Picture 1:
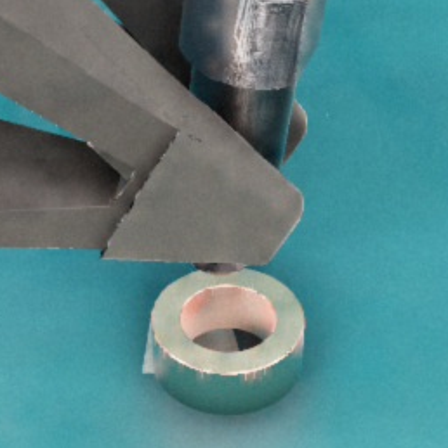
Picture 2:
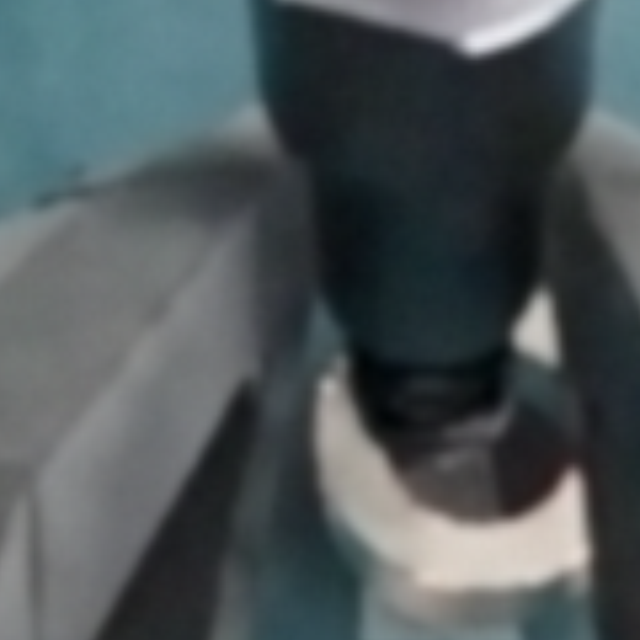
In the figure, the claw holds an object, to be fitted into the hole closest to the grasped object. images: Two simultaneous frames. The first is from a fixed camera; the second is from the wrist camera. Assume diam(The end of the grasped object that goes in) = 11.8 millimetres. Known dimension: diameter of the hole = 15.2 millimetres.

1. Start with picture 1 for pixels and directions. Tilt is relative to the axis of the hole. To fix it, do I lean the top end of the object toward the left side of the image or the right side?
Left side

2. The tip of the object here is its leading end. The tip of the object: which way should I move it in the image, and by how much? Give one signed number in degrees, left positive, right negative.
-6°

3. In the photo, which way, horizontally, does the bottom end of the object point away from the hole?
Left

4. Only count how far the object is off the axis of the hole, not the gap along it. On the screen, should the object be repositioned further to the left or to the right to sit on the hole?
It should be repositioned further to the right.

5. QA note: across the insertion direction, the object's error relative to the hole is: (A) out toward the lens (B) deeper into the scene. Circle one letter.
B

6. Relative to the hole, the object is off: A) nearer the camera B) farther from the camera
B
